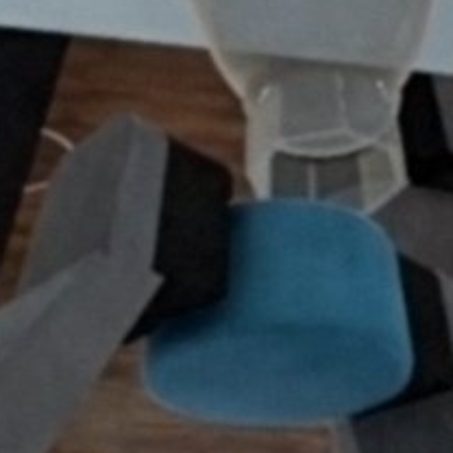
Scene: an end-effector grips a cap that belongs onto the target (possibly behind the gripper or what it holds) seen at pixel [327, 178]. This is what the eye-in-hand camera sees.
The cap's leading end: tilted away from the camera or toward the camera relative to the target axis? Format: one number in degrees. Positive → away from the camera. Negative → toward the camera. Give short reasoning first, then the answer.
If it were straight, the cap would be seen about 63° from end-on
It's seen about 63° from end-on
Its tail end leans 63 - 63 = 0°
Final answer: 0
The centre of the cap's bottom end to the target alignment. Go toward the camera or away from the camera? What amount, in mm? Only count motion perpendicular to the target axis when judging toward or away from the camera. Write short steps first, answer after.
Leading end at (275, 258), target at (327, 178)
Gap along the axis ≈ 17.4 mm
Pushed straight on, it lands at (274, 147)
Its miss has a component of 32.9 px toward the camera
Scale that way ≈ 3.83 px/mm
Offset = 32.9 / 3.83 = 8.6 mm
Final answer: 8.6 mm away
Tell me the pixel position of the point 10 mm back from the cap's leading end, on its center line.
(277, 339)
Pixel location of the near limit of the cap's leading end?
(268, 193)
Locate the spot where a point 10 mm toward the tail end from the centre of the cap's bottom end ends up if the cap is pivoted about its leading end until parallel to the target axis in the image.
(275, 338)
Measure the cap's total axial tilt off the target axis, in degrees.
1
